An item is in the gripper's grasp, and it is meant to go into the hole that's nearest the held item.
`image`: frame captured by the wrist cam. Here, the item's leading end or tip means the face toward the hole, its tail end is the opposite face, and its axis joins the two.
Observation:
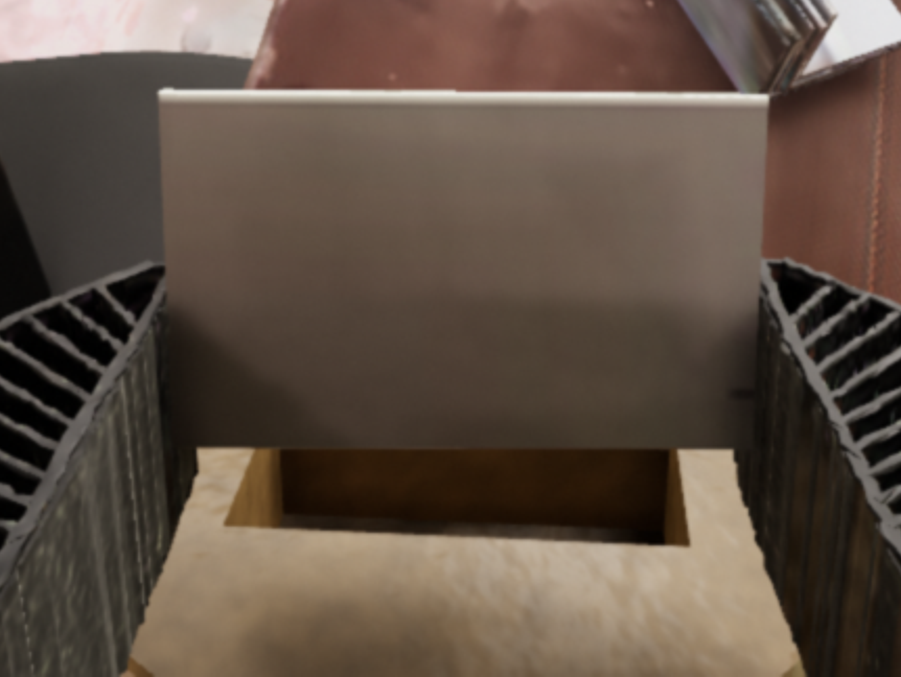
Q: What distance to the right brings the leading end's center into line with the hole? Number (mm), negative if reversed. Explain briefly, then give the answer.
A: Leading end at (465, 398), hole at (464, 465)
Gap along the axis ≈ 27.9 mm
Pushed straight in, it lands at (465, 601)
Its miss has a component of 0.8 px to the right
Scale that way ≈ 7.74 px/mm
Offset = 0.8 / 7.74 = 0.1 mm
So: -0.1
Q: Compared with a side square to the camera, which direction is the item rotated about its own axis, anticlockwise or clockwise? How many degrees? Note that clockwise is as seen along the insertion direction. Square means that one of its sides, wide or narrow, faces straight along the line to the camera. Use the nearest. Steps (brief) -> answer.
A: Across its leading end, its midline runs from (204, 397) to (725, 399)
Square to the camera, that would run from (203, 398) to (724, 397)
So it's rolled about 1° clockwise
So: clockwise, 1 degree
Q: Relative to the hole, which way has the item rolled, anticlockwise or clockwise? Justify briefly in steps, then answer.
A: Across its leading end, its midline runs from (204, 397) to (725, 399)
Matched to the hole, that would run from (208, 391) to (727, 405)
So it's rolled about 4° anticlockwise
So: anticlockwise
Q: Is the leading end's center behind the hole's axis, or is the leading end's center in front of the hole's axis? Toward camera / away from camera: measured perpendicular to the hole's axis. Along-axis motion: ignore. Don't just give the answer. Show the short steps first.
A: Leading end at (465, 398), hole at (464, 465)
Gap along the axis ≈ 27.9 mm
Pushed straight in, it lands at (465, 601)
Its miss has a component of 135.3 px toward the viewer
Scale that way ≈ 4.85 px/mm
Offset = 135.3 / 4.85 = 27.9 mm
So: in front
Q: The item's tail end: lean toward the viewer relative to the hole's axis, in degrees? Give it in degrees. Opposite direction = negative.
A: -11
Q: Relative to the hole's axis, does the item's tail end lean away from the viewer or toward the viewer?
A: away
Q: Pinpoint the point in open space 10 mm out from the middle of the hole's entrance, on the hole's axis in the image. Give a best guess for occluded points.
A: (464, 403)
